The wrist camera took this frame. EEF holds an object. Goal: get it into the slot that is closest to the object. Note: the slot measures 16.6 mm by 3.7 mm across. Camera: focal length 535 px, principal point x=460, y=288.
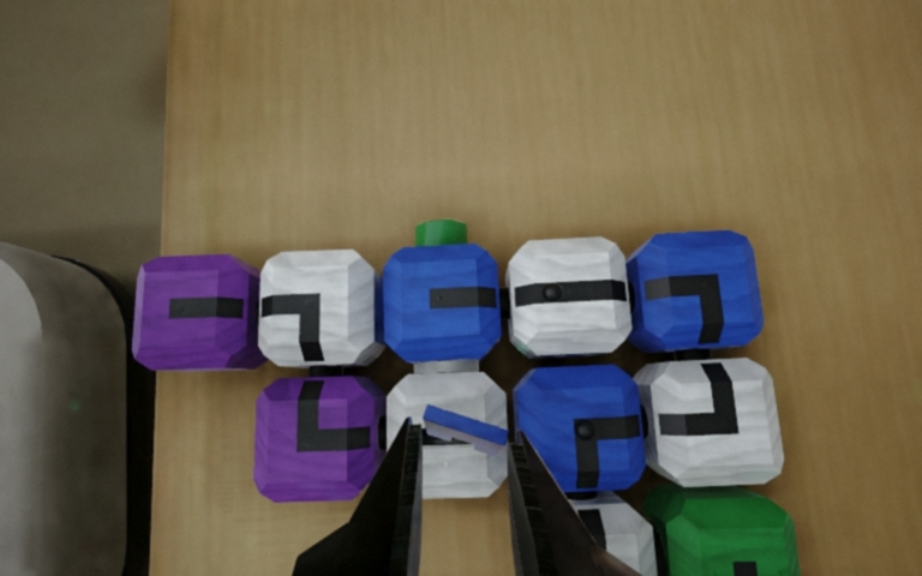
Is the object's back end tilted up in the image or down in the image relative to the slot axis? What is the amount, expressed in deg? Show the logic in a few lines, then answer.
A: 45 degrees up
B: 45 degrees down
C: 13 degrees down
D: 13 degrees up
Leading end at x=463, y=440
20 mm back along its center line: x=465, y=426
If it were straight, that would be at x=460, y=452
The difference has a component of 25.6 px up in the image
At about 5.53 px/mm, that's 25.6 / 5.53 = 4.6 mm
Its back end leans asin(4.6 / 20) = 13° that way, so its leading end points down in the image
=> D
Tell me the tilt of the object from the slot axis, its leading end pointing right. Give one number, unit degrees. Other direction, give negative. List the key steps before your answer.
Leading end at x=463, y=440
20 mm back along its center line: x=465, y=426
If it were straight, that would be at x=460, y=452
The difference has a component of 4.6 px right
At about 5.35 px/mm, that's 4.6 / 5.35 = 0.9 mm
Its back end leans asin(0.9 / 20) = 3° that way, so its leading end points left
=> -3
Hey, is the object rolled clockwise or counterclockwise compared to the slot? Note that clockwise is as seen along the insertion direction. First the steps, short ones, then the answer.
Across its leading end, its midline runs from x=431, y=430 to x=496, y=451
Matched to the slot, that would run from x=429, y=441 to x=497, y=439
So it's rolled about 19° clockwise
=> Clockwise
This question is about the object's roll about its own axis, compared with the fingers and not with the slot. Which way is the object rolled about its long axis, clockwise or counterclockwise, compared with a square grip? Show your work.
Across its leading end, its midline runs from x=431, y=430 to x=496, y=451
Square in the fingers, that would run from x=429, y=440 to x=497, y=440
So it's rolled about 18° clockwise
=> Clockwise
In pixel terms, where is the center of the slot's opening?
x=445, y=436
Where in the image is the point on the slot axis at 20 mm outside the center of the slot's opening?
x=439, y=446
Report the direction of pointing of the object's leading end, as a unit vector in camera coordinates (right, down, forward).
[-0.01, 0.40, 0.92]
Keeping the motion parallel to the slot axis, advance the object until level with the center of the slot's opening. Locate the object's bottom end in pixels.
x=463, y=438
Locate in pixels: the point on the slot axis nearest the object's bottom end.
x=444, y=438
